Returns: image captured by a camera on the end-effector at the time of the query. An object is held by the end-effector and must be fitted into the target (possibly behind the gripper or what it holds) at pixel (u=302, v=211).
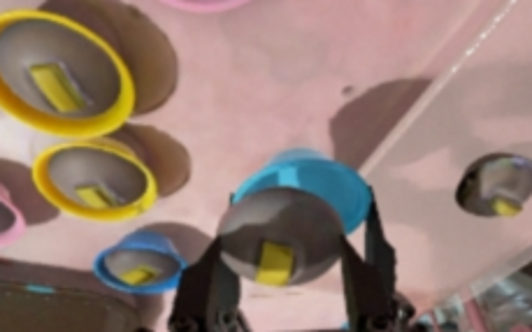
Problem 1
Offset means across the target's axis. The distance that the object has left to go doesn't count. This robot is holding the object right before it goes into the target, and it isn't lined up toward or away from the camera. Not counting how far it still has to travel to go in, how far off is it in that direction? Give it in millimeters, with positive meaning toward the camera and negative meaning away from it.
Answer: +8 mm
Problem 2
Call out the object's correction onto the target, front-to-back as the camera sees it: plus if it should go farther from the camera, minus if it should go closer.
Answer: +8 mm
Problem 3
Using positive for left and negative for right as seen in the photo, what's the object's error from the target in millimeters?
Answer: +11 mm
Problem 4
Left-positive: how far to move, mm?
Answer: -11 mm
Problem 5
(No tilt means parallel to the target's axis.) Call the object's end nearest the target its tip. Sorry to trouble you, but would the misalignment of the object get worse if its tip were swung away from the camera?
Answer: Yes
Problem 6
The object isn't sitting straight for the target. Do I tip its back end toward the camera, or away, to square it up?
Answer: Away
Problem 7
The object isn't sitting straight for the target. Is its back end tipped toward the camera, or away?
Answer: Toward
